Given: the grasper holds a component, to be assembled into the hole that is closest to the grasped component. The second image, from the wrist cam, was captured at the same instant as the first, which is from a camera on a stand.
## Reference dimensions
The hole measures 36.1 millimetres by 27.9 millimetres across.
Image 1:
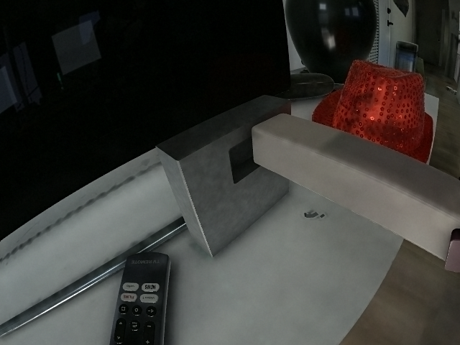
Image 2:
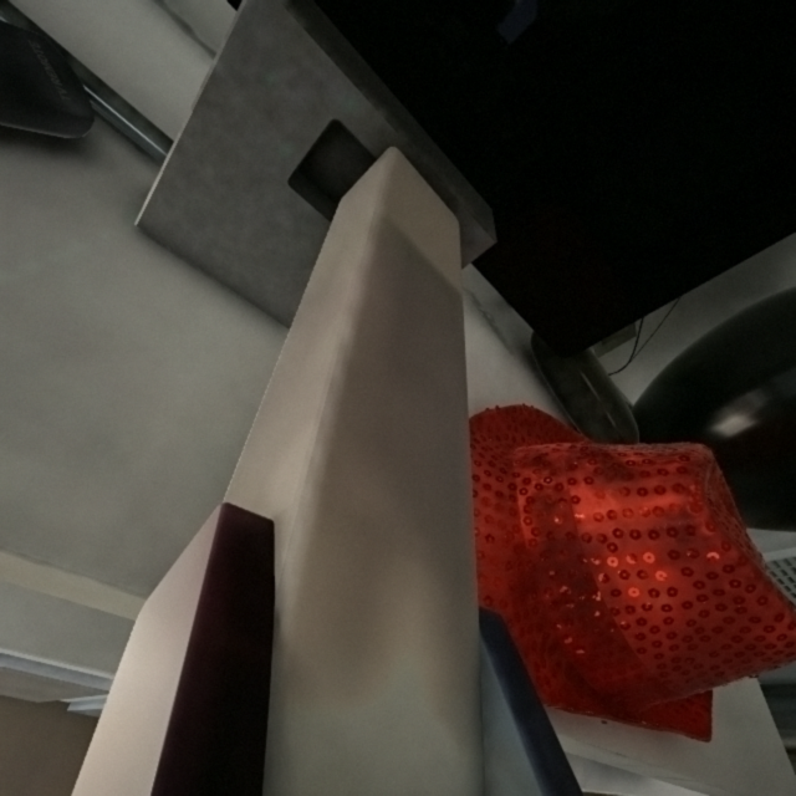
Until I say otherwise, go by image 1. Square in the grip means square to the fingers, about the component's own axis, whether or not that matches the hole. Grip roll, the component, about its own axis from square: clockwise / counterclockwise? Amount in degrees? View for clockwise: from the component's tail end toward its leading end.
6.2° clockwise
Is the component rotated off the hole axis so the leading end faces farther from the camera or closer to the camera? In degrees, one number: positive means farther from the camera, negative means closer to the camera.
1.4
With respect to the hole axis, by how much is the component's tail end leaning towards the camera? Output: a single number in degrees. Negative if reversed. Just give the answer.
1.4
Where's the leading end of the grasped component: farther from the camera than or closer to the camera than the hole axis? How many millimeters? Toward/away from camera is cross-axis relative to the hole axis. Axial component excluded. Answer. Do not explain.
6.3 mm farther
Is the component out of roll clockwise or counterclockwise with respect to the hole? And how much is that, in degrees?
1.9° clockwise
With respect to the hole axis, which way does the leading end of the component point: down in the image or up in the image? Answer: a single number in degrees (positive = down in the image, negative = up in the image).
-0.5
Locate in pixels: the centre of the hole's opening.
x=250, y=155
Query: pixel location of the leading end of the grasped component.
x=267, y=136
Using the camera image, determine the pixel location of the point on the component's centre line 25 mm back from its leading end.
x=297, y=147
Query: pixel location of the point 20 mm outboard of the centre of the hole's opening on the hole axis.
x=274, y=166
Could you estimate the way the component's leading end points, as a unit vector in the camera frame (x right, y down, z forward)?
[-0.65, -0.38, 0.66]
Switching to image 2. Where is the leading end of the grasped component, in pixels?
x=400, y=209
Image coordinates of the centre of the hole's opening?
x=351, y=192
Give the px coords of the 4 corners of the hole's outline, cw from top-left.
x=334, y=115, x=417, y=201, x=365, y=253, x=285, y=182
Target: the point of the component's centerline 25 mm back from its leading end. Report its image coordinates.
x=394, y=244
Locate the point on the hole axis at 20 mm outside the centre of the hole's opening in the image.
x=342, y=219
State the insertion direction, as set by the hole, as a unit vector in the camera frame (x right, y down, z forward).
[0.07, -0.75, 0.66]
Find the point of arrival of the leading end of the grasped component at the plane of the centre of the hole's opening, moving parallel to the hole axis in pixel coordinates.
x=401, y=206
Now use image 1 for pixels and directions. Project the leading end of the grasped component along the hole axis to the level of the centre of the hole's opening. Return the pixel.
x=264, y=135
